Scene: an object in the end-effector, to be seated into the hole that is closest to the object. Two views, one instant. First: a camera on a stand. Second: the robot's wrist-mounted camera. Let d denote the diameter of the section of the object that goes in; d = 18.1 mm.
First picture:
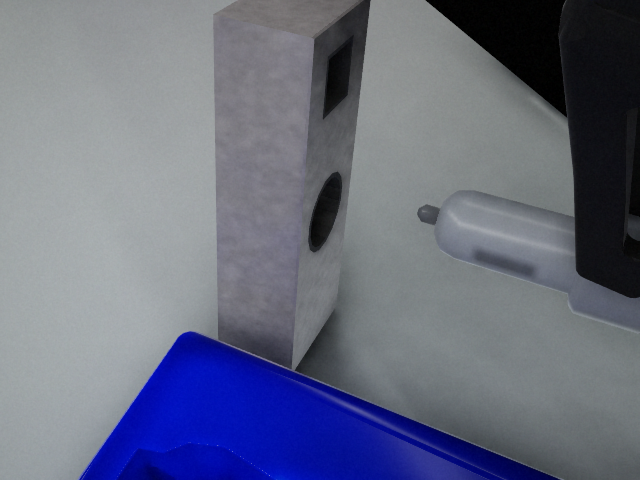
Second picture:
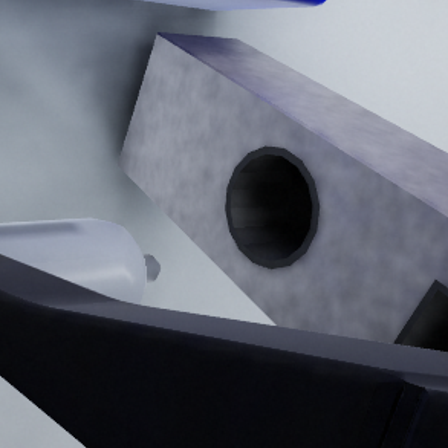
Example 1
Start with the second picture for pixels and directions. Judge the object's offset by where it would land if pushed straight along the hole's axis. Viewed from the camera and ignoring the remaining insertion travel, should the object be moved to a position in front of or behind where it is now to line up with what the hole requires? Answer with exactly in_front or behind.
in_front
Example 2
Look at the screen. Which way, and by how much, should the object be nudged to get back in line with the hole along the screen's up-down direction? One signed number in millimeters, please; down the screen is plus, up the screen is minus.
-8.9 mm
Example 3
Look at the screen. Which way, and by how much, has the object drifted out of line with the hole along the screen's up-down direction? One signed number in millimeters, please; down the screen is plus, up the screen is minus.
+8.9 mm
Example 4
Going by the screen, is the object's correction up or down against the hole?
The correction is up on the screen.
